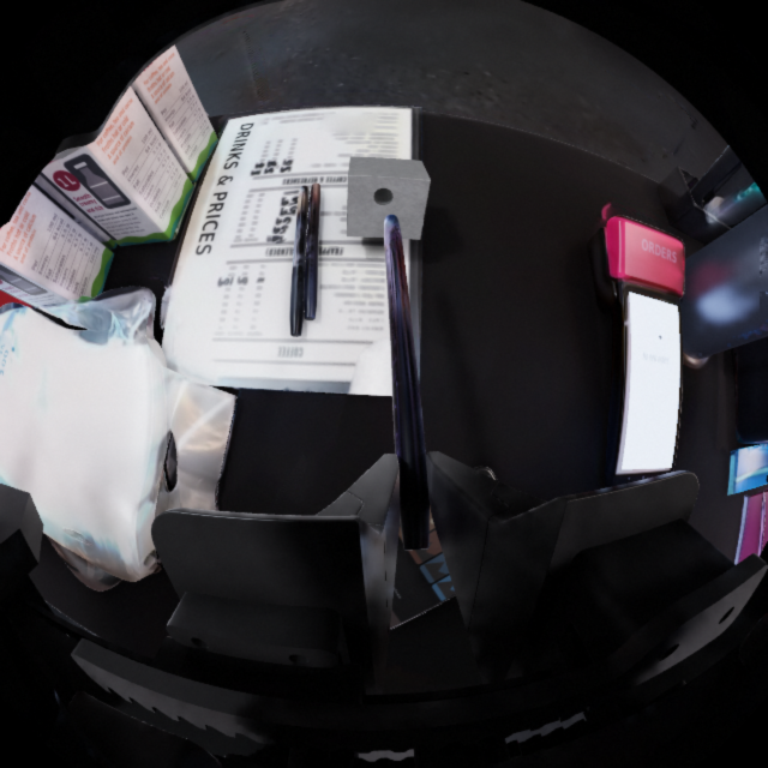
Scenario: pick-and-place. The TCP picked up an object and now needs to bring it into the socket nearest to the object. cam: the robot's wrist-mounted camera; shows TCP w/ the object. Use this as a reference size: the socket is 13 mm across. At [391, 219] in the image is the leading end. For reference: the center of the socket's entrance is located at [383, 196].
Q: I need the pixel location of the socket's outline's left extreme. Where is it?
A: [373, 198]

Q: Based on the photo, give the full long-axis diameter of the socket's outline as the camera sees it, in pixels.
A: 20

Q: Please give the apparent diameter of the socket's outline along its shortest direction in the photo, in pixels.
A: 17

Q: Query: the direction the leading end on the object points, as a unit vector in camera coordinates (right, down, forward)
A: [-0.04, -0.87, 0.49]

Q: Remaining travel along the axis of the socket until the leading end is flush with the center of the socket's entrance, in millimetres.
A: 35 mm

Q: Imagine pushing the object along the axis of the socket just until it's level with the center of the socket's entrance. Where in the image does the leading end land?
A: [387, 195]

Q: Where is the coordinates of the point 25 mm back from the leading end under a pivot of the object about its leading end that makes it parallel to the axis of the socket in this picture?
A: [394, 241]

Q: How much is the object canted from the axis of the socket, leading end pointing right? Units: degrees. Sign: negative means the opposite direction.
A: +1

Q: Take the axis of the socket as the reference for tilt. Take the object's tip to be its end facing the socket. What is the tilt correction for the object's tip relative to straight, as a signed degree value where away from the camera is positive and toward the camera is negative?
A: +5°

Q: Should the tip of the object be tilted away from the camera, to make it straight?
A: Yes

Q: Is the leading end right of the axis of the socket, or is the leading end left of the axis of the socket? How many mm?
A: 3 mm right

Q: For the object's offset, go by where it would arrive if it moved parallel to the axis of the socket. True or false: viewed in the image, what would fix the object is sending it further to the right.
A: False
